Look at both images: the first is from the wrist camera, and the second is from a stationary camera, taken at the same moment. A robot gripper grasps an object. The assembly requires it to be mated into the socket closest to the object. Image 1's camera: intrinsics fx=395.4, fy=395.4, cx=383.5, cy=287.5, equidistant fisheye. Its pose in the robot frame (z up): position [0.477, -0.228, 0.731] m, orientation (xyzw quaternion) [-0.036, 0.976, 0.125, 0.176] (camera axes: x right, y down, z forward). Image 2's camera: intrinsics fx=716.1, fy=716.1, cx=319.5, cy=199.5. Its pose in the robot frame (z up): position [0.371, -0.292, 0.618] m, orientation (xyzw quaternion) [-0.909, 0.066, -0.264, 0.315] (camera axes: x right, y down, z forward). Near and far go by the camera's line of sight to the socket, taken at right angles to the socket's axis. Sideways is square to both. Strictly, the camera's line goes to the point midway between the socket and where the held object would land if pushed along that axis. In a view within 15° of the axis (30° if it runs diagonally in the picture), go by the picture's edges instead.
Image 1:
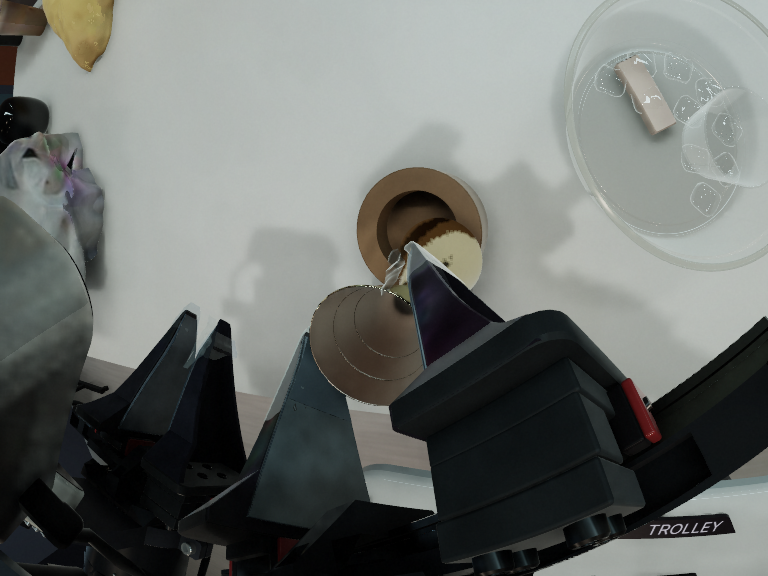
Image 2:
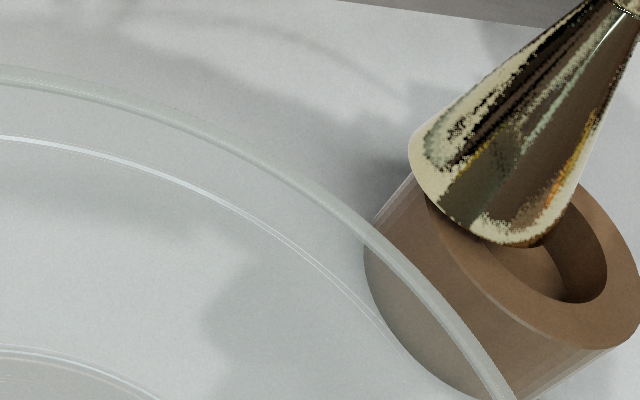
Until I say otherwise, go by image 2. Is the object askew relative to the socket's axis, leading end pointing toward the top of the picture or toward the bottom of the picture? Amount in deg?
down, 4.4°

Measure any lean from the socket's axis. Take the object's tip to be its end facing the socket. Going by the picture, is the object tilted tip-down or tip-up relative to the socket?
tip-down

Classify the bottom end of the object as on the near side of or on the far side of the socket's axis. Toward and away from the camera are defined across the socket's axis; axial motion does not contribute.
near side

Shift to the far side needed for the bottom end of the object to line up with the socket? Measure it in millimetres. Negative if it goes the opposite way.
6

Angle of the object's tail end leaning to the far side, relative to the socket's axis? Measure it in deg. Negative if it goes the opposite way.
-0.2

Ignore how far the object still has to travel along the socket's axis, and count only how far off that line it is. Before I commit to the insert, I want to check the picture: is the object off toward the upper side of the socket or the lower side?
It's off toward the upper side in the picture.

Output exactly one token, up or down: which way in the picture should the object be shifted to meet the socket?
down
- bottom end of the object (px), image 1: (439, 260)
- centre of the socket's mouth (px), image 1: (416, 233)
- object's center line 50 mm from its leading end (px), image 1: (421, 283)
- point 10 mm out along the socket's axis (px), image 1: (411, 234)
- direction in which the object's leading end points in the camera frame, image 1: [0.31, -0.30, 0.90]
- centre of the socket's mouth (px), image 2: (537, 228)
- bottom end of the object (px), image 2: (483, 181)
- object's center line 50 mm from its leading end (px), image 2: (585, 52)
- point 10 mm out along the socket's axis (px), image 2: (558, 209)
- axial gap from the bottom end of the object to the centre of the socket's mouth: 3 mm
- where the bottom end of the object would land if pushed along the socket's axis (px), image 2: (478, 187)
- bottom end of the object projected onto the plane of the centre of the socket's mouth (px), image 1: (440, 259)

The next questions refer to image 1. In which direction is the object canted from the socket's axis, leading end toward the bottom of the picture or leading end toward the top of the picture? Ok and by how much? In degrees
up, 4.4°
